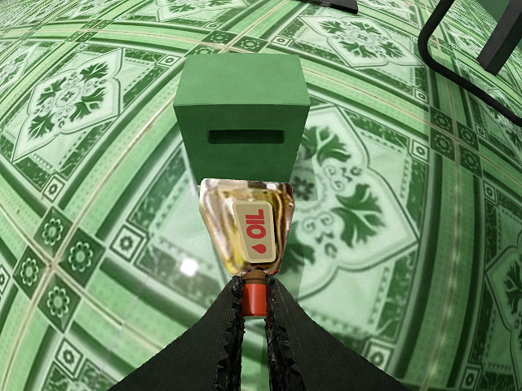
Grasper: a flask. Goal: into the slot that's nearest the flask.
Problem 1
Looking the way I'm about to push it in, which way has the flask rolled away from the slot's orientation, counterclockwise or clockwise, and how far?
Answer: Clockwise, 11.3°.
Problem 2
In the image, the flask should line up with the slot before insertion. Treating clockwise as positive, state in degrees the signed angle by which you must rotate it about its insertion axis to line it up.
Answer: -11.3°
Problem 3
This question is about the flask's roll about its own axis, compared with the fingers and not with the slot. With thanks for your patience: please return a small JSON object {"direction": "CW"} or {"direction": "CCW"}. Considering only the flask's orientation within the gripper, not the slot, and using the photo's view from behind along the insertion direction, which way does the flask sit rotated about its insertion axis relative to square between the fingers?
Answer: {"direction": "CW"}
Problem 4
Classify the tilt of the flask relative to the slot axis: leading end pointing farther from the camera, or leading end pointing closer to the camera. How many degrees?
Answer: farther, 6.8°
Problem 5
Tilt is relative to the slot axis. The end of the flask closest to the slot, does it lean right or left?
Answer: It leans left.
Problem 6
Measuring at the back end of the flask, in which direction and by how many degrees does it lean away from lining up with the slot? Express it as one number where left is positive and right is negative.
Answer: -4.0°
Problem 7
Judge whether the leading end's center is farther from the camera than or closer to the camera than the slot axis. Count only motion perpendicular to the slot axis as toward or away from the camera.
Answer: closer
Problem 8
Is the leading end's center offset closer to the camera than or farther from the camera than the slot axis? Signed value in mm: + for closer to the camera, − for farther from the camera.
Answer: 8
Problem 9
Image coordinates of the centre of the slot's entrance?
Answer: x=246, y=136
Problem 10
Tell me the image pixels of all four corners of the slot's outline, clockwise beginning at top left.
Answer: x=205, y=130, x=286, y=130, x=284, y=143, x=208, y=144
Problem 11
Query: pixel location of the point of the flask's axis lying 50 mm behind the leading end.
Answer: x=257, y=292
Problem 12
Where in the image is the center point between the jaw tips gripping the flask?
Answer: x=254, y=288
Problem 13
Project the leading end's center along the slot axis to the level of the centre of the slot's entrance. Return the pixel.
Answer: x=246, y=127
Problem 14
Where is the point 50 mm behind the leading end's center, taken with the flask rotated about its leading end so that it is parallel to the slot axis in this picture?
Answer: x=248, y=294
